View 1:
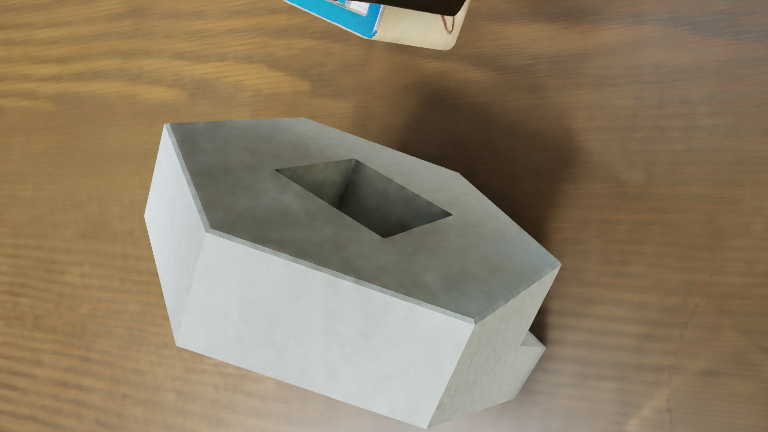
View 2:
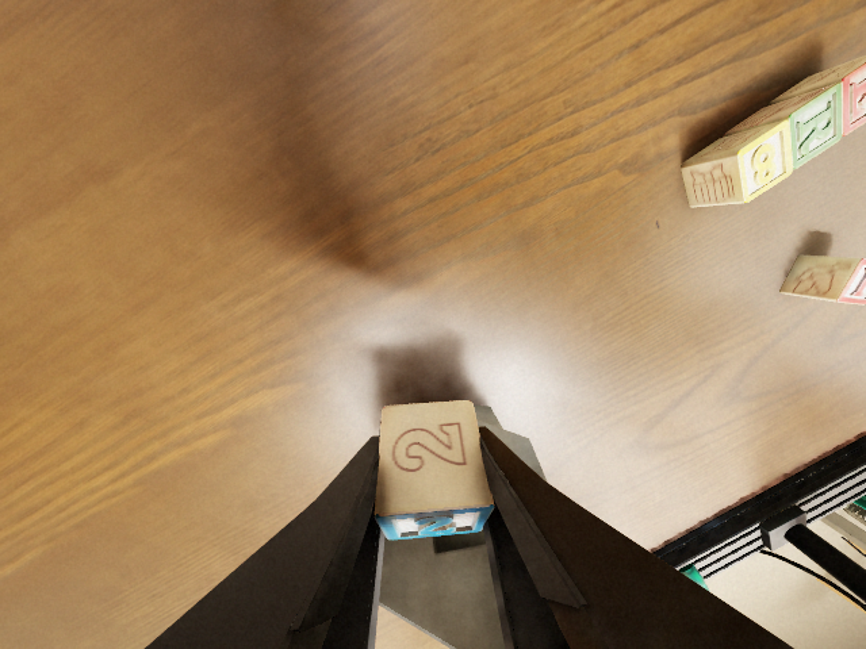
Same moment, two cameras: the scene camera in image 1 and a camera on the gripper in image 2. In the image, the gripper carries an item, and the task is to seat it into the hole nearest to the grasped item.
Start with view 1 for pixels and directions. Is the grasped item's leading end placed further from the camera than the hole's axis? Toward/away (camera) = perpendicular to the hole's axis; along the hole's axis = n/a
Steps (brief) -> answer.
View 1: leading end at [363, 25], hole at [367, 193]
View 2: leading end at [431, 484], hole at [463, 503]
Let g be the gap along the axis, d the offset away from view 1's camera, and s the offset to the right in view 1
s ≈ -13.0 mm
In view 1 it looks 34.2 mm out along the axis: 0.94 g + 0.35 d + 0.02 s = 34.2
In view 2 it looks -12.3 mm across the axis (right is positive): -0.89 d + 0.45 s = -12.3
Solving: g = 34.0 mm, d = 7.2 mm
=> Yes
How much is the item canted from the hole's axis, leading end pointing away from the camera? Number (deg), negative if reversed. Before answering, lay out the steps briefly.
If it were straight, the item would be seen about 83° from end-on
It's seen about 83° from end-on
Its back end leans 83 - 83 = 0°
=> 0
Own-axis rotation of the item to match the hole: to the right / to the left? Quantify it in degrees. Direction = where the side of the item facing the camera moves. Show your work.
Across its leading end, its midline runs from [316, 4] to [414, 48]
Matched to the hole, that would run from [313, 3] to [417, 48]
So it's rolled about 4° to the left
=> 4 degrees right
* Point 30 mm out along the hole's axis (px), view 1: [412, 68]
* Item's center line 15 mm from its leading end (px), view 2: [431, 468]
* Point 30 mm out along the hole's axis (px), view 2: [470, 479]
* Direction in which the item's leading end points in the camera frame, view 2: [0.00, 0.74, 0.68]
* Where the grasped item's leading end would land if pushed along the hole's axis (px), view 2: [431, 510]
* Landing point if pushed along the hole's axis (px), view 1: [317, 165]
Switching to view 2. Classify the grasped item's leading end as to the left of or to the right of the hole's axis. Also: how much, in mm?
14.6 mm left
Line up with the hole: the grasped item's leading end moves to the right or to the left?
Right
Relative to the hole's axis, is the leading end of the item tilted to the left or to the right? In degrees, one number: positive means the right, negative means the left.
1
